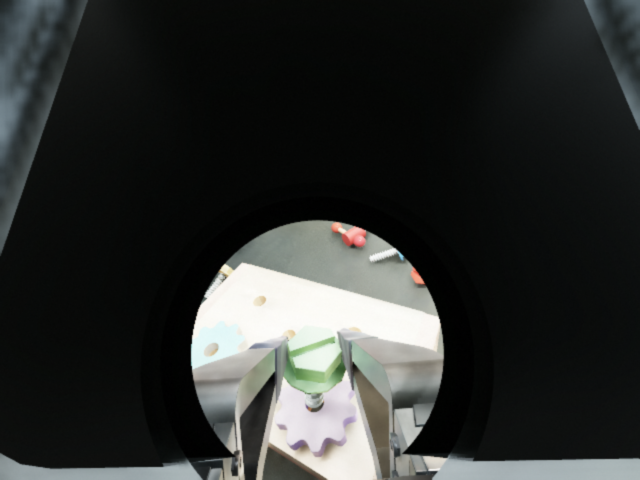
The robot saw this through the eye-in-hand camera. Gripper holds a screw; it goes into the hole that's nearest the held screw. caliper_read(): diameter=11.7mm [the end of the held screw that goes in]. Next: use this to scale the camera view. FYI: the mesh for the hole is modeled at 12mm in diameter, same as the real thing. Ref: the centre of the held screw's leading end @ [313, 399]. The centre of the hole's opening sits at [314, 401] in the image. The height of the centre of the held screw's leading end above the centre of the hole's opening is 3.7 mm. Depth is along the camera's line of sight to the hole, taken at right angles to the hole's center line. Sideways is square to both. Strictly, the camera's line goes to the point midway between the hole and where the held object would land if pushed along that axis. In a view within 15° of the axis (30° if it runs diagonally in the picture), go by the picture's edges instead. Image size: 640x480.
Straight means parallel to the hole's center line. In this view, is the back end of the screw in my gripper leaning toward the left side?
No

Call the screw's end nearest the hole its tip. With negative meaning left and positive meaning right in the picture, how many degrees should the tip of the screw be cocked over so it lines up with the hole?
10°

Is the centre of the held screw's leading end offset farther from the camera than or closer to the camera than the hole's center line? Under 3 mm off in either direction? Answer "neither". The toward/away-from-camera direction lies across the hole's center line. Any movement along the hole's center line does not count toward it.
neither

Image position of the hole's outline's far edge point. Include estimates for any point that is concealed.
[310, 393]

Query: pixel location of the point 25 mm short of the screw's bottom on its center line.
[313, 379]

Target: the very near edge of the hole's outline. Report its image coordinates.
[318, 410]

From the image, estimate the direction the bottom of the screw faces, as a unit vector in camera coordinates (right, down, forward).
[-0.01, 0.79, 0.61]

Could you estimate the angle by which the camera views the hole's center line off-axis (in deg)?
26

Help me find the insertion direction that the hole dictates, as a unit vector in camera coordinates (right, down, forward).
[0.18, 0.77, 0.61]

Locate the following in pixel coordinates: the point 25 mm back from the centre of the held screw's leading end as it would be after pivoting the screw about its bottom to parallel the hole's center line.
[304, 379]

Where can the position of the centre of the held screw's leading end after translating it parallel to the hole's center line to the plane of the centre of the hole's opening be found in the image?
[314, 401]
